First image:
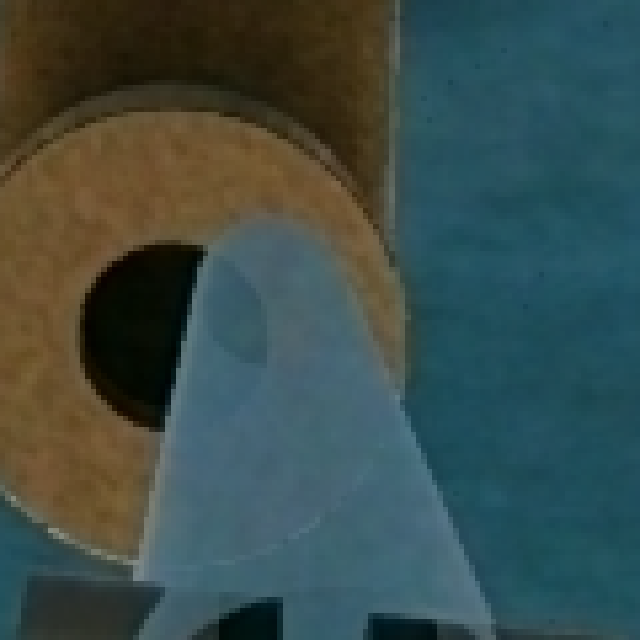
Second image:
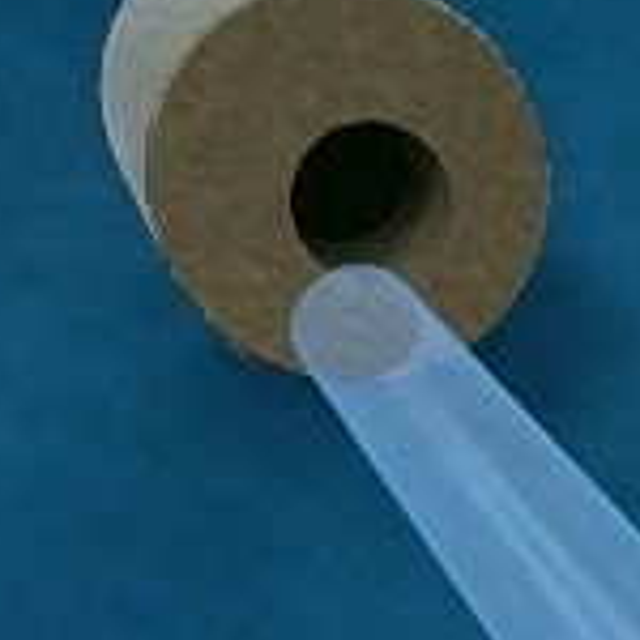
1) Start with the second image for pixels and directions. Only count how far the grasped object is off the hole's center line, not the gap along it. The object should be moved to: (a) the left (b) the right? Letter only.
b

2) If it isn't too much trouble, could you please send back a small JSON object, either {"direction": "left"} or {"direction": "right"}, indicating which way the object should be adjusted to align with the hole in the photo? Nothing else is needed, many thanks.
{"direction": "right"}

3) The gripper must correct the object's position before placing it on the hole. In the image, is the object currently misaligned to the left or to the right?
To the left

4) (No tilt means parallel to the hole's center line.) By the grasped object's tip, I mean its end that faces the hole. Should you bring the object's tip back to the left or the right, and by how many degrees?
The right, 1.6°

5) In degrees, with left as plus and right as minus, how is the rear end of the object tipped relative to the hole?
-1.6°

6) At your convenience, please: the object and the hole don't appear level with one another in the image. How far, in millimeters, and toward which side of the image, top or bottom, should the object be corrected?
Toward the top, 6 mm

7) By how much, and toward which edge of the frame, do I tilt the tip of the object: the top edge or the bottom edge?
2.7° toward the bottom edge

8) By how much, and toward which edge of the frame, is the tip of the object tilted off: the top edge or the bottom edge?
2.7° toward the top edge

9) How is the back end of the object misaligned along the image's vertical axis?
Tilted down
